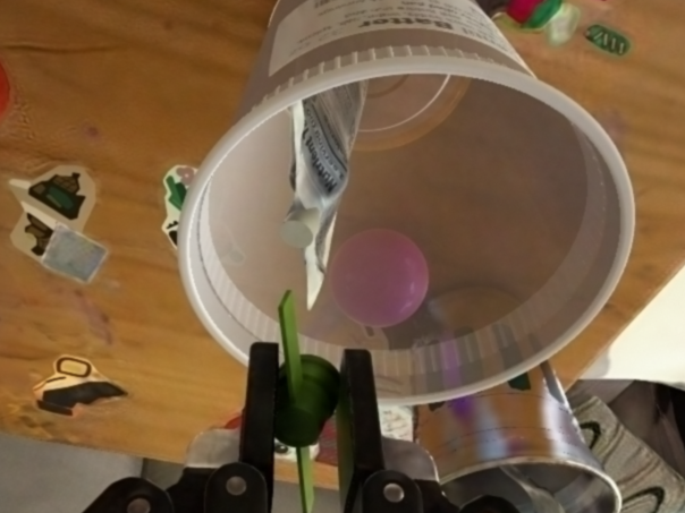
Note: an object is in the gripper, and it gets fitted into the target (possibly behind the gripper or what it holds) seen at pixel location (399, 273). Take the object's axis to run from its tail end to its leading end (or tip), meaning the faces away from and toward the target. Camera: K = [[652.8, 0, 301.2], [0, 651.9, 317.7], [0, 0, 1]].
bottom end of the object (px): (309, 381)
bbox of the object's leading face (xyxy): [276, 353, 342, 409]
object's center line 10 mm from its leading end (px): (302, 404)
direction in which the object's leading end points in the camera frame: [0.19, -0.48, 0.85]
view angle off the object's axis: 36°
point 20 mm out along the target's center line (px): (406, 328)
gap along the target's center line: 19.8 mm
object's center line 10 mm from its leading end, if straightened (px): (308, 412)
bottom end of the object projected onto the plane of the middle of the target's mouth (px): (310, 328)
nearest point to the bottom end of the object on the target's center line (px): (406, 327)

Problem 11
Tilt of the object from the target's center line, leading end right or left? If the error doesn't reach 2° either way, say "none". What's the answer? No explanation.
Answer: right

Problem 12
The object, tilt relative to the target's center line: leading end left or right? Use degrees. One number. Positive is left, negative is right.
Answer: -9

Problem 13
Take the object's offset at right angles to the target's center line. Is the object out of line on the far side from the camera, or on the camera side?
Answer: On the far side from the camera, 19.3 mm.

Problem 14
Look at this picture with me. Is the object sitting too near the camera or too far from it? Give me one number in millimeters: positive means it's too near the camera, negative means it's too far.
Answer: -19.3 mm

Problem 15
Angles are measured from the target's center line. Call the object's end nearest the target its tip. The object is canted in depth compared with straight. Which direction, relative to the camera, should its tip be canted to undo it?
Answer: Toward the camera

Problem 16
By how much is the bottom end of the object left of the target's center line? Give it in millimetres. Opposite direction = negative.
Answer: 25.3

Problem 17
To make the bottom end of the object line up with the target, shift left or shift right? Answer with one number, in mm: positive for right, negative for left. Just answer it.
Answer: 25.3
